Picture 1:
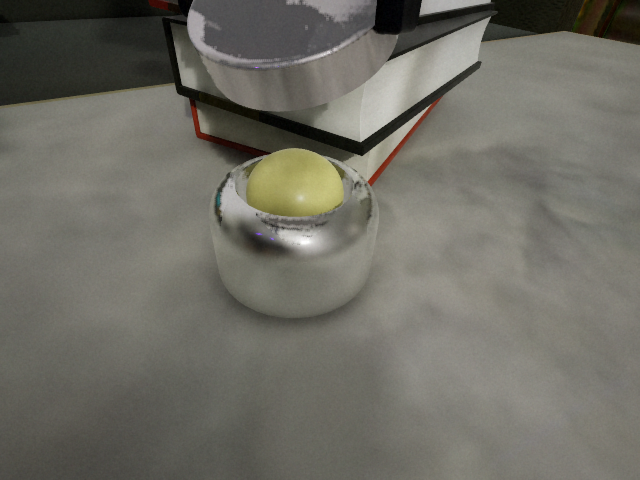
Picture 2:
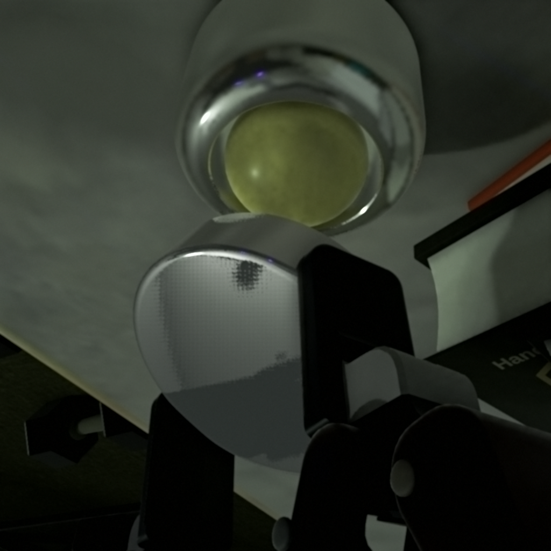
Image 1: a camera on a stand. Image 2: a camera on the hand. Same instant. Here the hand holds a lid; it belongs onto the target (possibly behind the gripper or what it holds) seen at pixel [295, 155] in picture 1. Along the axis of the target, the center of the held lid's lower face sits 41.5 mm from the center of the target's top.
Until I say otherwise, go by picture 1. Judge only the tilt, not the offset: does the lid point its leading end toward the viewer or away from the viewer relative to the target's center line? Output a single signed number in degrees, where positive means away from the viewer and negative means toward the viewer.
23

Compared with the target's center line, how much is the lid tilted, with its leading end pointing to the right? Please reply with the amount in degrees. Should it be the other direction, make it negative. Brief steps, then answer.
Leading end at [299, 38]
10 mm back along its center line: [292, 7]
If it were straight, that would be at [300, 2]
The difference has a component of 7.8 px to the left
At about 3.29 px/mm, that's 7.8 / 3.29 = 2.4 mm
Its rear end leans asin(2.4 / 10) = 14° that way, so its leading end points to the right
Answer: 14

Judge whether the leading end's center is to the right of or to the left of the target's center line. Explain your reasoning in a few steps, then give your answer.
Leading end at [299, 38], target at [295, 155]
Gap along the axis ≈ 41.5 mm
Pushed straight on, it lands at [299, 155]
Its miss has a component of 4.0 px to the right
Scale that way ≈ 2.49 px/mm
Offset = 4.0 / 2.49 = 1.6 mm
Answer: Right

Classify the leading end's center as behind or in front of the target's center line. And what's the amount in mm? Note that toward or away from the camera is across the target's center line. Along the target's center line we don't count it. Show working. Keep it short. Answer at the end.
Picture 1: leading end at [299, 38], target at [295, 155]
Picture 2: leading end at [279, 333], target at [292, 204]
Let g be the gap along the axis, d the offset away from picture 1's camera, and s the offset to the right in picture 1
s ≈ 1.6 mm
In picture 1 it looks 36.9 mm out along the axis: 0.89 g + 0.45 d = 36.9
In picture 2 it looks -0.4 mm across the axis (right is positive): 1.0 d - 0.01 s = -0.4
Solving: g = 41.7 mm, d = -0.4 mm
Answer: In front, 0.4 mm
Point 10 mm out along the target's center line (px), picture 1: [295, 131]
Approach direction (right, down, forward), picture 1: [-0.04, 0.76, 0.65]
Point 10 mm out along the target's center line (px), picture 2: [289, 230]
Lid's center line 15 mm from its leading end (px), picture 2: [249, 372]
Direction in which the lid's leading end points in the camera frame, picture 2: [0.44, -0.51, 0.74]
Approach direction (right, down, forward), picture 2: [0.08, -0.78, 0.62]
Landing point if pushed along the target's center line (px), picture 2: [290, 208]
